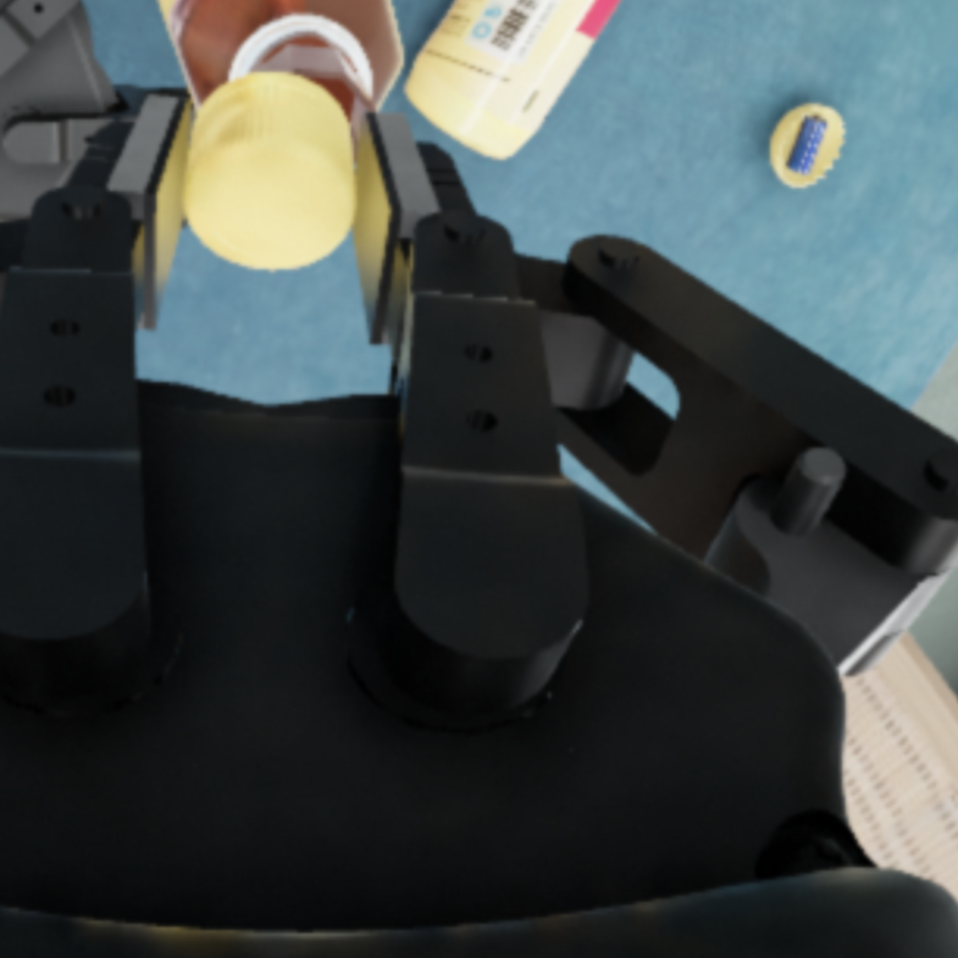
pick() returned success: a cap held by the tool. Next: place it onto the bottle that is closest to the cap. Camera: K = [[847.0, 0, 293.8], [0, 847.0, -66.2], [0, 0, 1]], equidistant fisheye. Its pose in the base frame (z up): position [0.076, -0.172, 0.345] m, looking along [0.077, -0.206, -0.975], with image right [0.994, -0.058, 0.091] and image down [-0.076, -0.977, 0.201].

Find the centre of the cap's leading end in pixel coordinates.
(274, 140)
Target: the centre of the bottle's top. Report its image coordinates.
(312, 128)
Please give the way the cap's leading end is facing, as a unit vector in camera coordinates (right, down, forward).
[0.00, -0.38, 0.92]
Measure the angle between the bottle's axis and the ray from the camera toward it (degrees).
26
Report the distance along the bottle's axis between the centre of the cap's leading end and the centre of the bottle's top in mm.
3.9 mm
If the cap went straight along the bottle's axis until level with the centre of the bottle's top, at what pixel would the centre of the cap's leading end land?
(273, 131)
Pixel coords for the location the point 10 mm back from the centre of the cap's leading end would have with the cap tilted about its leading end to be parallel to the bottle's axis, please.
(278, 165)
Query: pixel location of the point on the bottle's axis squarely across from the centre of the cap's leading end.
(314, 137)
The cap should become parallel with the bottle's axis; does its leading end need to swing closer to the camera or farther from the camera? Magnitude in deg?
10° farther
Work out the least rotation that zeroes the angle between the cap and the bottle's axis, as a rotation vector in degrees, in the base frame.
[-10, 6, 0]
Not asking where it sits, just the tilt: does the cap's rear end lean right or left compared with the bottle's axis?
left
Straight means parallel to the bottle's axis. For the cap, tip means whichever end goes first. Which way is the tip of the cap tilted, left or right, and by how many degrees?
Right, 7 degrees
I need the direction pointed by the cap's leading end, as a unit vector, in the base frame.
[0.10, 0.18, -0.98]
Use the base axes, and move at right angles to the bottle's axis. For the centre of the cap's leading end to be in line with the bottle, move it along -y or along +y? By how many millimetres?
0.2 mm -y
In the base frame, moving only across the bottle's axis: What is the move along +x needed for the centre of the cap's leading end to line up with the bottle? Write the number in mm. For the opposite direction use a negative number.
7.2
